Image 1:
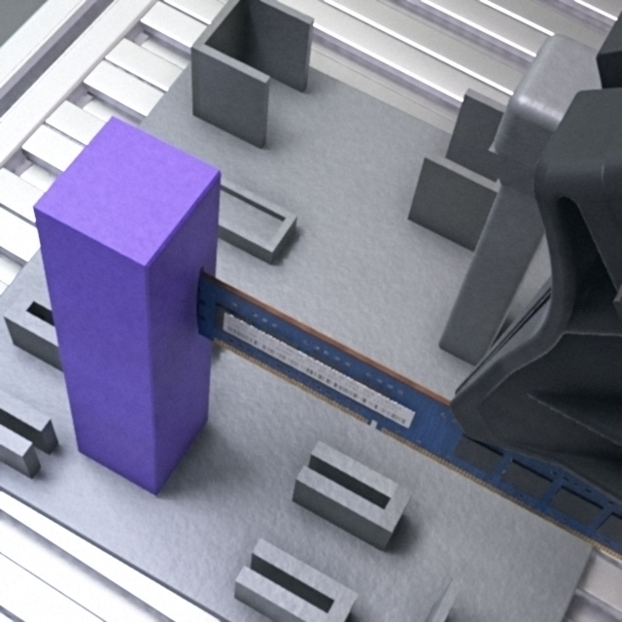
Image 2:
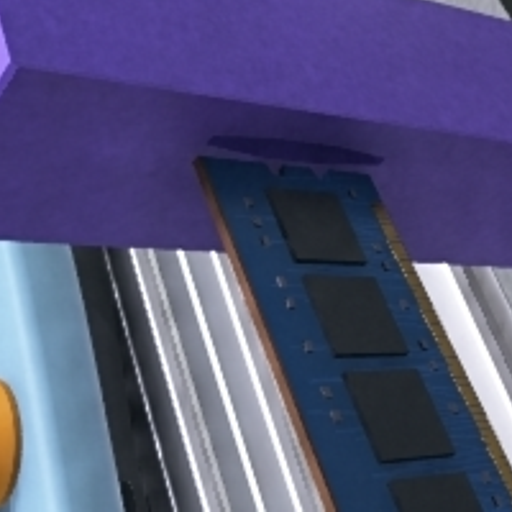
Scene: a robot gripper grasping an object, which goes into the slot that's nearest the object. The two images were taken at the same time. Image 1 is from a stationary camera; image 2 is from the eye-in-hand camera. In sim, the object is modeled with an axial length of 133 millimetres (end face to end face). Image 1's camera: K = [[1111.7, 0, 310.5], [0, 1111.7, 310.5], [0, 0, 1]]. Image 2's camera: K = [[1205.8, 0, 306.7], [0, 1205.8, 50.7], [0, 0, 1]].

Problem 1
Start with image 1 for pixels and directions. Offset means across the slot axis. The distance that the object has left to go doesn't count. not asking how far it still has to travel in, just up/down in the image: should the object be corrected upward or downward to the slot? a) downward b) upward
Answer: b
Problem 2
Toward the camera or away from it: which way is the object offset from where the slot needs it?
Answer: Toward
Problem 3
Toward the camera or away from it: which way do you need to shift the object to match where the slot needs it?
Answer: Away
